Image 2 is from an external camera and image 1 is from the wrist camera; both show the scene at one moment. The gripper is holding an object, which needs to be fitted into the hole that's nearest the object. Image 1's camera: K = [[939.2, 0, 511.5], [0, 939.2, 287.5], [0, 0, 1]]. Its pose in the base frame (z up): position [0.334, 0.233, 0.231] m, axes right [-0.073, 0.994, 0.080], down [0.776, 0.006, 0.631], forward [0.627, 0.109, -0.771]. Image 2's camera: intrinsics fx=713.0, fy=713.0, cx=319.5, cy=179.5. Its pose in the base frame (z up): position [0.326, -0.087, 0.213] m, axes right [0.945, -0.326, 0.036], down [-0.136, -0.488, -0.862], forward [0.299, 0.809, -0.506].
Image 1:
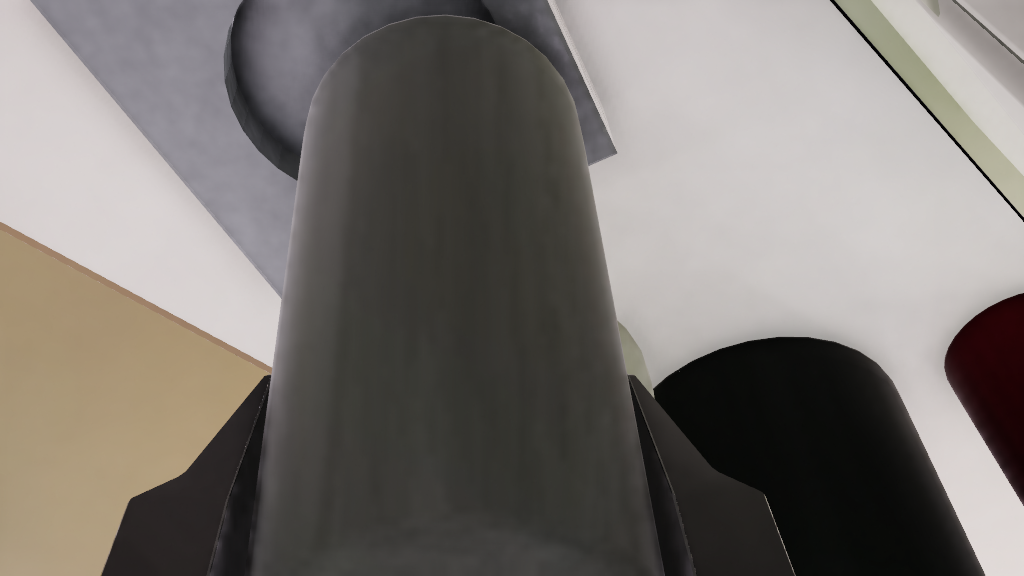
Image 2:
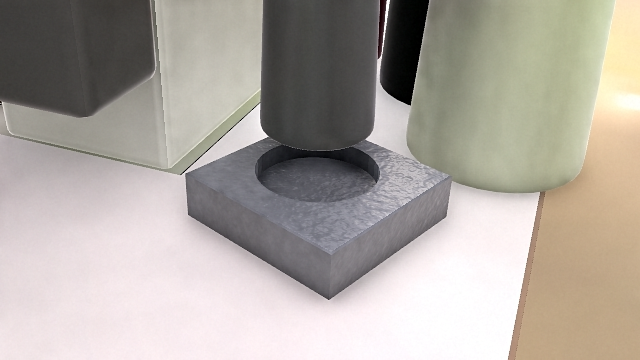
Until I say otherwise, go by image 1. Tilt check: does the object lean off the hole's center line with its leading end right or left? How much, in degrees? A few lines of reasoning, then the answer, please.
Leading end at [444, 141]
50 mm back along its center line: [448, 276]
If it were straight, that would be at [451, 277]
The difference has a component of 2.6 px left
At about 5.35 px/mm, that's 2.6 / 5.35 = 0.5 mm
Its tail end leans asin(0.5 / 50) = 1° that way, so its leading end points right
=> Right, 1 degree
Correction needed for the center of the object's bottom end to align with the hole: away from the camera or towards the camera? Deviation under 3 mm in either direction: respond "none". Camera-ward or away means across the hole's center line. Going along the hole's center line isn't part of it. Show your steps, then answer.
Image 1: leading end at [444, 141], hole at [369, 83]
Image 2: leading end at [317, 125], hole at [317, 169]
Let g be the gap along the axis, d the offset away from image 1's camera, and s the offset to the right in image 1
s ≈ 17.6 mm
In image 1 it looks 10.9 mm out along the axis: 0.46 g + 0.89 d - 0.07 s = 10.9
In image 2 it looks 23.8 mm out along the axis: 0.87 g + 0.16 d + 0.46 s = 23.8
Solving: g = 17.2 mm, d = 4.8 mm
=> Towards
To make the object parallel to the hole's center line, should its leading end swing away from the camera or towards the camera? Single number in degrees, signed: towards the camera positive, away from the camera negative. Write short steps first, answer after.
If it were straight, the object would be seen about 30° from end-on
It's seen about 30° from end-on
Its tail end leans 30 - 30 = 0°
=> 0
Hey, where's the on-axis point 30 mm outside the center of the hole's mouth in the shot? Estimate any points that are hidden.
[363, 149]
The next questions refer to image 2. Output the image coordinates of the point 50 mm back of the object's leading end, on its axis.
[320, 36]
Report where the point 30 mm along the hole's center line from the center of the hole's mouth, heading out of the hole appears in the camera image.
[319, 118]
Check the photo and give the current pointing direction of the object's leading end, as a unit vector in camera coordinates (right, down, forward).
[-0.03, 0.86, 0.51]
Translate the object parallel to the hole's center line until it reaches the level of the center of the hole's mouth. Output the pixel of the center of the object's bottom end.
[316, 152]
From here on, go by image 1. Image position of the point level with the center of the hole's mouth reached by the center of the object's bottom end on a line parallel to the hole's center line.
[442, 105]
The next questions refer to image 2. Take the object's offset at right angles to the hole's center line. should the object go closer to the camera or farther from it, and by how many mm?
closer to the camera, 18.2 mm
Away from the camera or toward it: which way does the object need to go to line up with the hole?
toward
